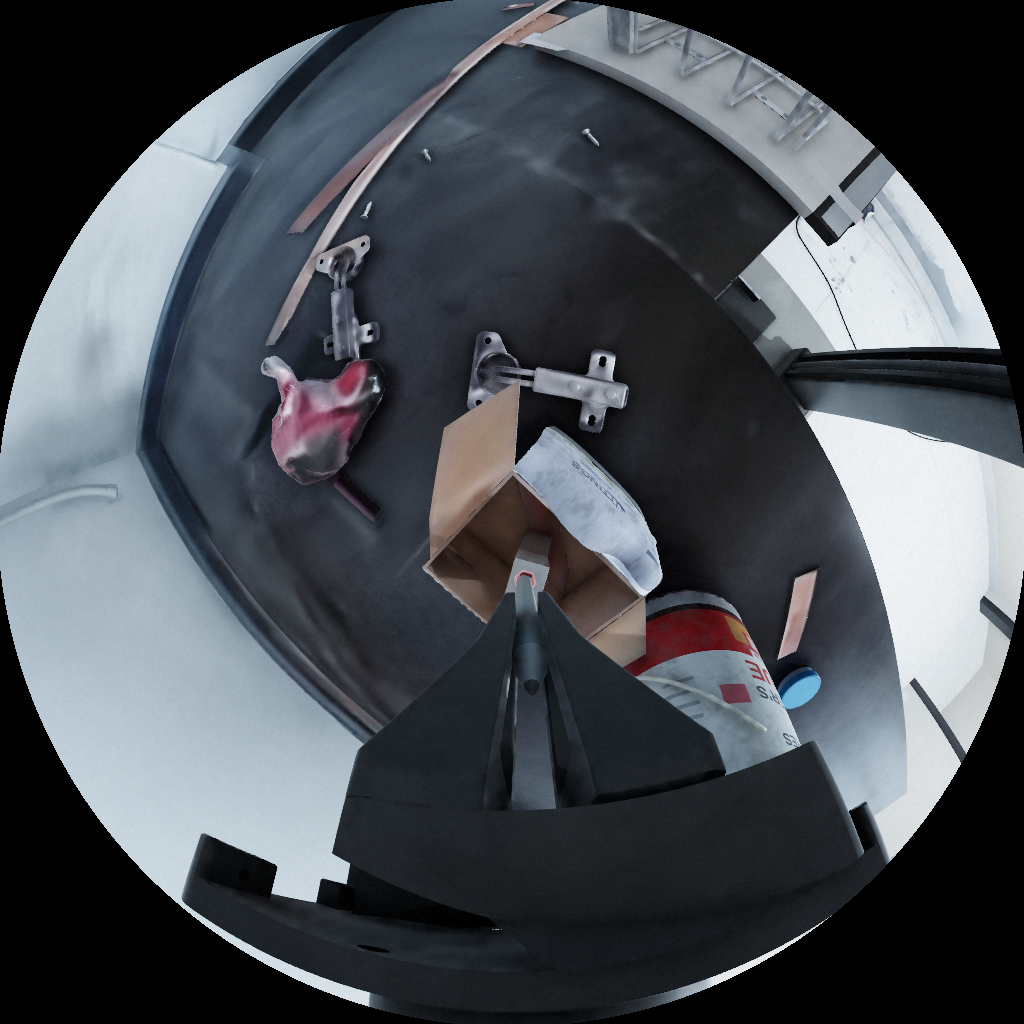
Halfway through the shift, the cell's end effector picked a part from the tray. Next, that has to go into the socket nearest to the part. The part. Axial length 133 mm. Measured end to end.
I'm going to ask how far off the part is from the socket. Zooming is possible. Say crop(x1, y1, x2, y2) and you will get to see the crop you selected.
crop(480, 510, 580, 610)
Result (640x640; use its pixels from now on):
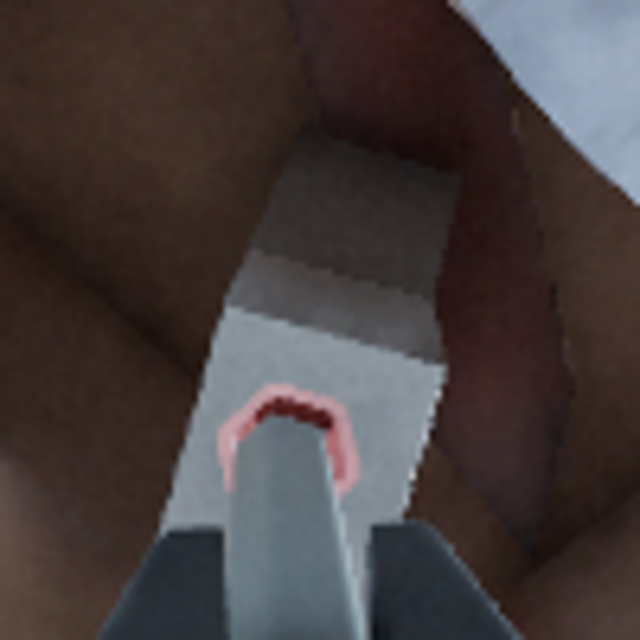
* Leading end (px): (282, 462)
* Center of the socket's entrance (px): (288, 455)
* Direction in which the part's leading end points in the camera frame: [0.02, 0.04, 1.00]
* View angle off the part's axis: 9 deg

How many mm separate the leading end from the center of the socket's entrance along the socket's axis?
Can't tell exactly when looking along the axis: probably 0 to 23 mm. A look from the side would settle it.
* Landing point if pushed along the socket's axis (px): (288, 430)

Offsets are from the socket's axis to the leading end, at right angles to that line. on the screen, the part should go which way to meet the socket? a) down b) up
a

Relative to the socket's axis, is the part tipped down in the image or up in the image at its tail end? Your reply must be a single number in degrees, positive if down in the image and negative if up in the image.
-2
